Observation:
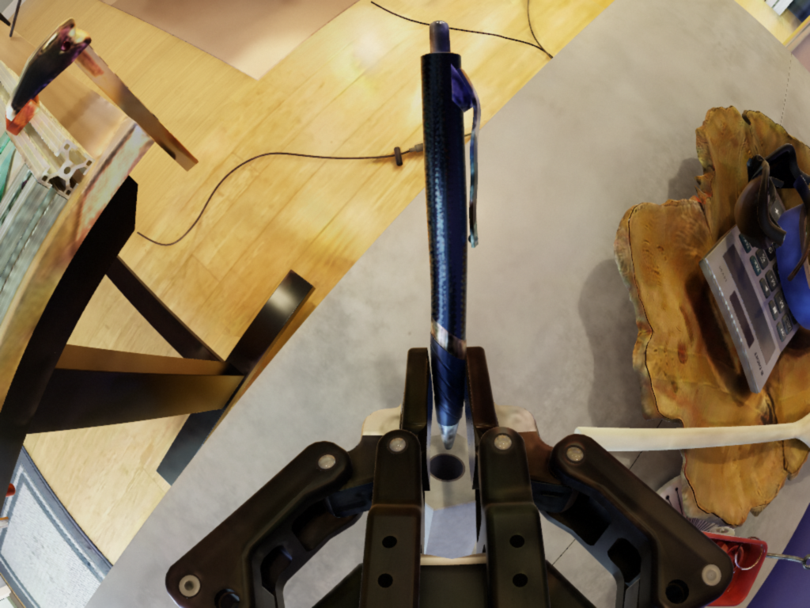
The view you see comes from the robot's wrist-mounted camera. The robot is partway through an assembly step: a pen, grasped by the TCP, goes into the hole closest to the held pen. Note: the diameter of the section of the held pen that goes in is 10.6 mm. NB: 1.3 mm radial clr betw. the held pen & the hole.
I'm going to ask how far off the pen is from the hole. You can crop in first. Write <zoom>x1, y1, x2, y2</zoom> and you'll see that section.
<zoom>330, 340, 500, 510</zoom>
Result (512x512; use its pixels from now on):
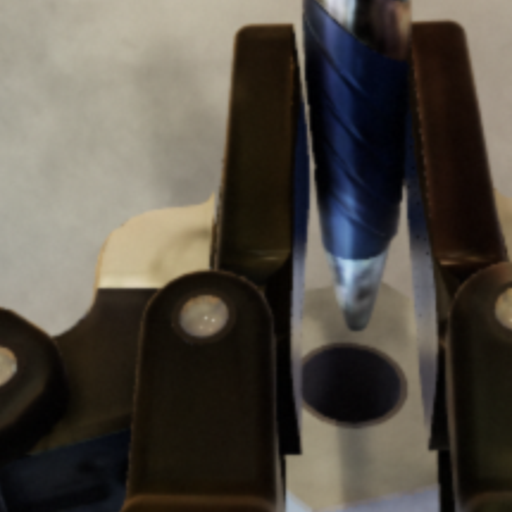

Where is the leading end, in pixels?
[356, 323]

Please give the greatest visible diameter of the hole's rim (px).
105 px

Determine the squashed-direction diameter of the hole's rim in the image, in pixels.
75 px

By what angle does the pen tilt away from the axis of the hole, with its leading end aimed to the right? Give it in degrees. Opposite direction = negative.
+6

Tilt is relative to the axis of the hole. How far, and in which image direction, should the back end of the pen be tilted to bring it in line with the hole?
6° to the right

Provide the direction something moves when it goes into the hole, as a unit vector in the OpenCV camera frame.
[-0.05, 0.91, 0.42]

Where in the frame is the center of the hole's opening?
[349, 383]

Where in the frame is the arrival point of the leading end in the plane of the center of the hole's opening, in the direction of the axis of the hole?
[353, 345]

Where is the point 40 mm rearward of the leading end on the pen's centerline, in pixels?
[358, 66]

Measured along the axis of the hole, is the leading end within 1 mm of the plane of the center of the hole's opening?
no

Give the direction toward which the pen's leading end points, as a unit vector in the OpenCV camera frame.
[0.05, 0.91, 0.41]

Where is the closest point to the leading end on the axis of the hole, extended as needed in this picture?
[353, 362]

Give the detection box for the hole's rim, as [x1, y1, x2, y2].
[297, 347, 401, 422]

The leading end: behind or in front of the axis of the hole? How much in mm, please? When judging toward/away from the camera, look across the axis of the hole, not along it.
behind, 7.0 mm
